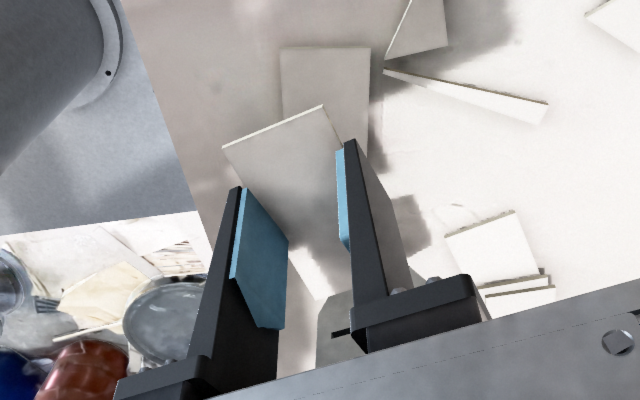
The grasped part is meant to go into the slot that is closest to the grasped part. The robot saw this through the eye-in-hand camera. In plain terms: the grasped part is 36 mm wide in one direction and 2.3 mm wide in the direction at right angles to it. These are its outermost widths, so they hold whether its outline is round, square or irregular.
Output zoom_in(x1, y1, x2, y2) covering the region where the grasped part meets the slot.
zoom_in(210, 50, 560, 400)
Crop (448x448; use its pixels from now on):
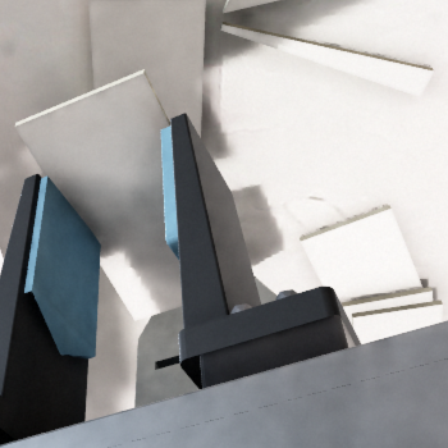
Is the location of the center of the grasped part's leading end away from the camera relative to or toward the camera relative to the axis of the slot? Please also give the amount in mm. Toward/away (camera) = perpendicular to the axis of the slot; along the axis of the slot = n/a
toward, 4.3 mm
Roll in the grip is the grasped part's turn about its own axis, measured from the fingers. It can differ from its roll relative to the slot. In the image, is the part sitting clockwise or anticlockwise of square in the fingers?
anticlockwise
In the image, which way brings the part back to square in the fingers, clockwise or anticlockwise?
clockwise
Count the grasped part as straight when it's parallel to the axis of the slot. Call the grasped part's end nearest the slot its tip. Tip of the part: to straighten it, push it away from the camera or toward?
Away
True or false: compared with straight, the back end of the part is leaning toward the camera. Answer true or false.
false
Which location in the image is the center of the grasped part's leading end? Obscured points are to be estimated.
x=190, y=300
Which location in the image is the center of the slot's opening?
x=208, y=351
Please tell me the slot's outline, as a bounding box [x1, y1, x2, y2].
[155, 331, 264, 369]
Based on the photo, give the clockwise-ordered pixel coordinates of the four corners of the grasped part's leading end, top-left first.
x=135, y=315, x=247, y=280, x=247, y=285, x=135, y=320
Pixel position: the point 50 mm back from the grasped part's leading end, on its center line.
x=116, y=168
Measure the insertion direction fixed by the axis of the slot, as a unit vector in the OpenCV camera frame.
[0.41, 0.76, 0.51]
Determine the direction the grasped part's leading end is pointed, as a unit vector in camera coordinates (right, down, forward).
[0.42, 0.77, 0.48]
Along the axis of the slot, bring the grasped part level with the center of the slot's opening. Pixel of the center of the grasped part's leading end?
x=220, y=355
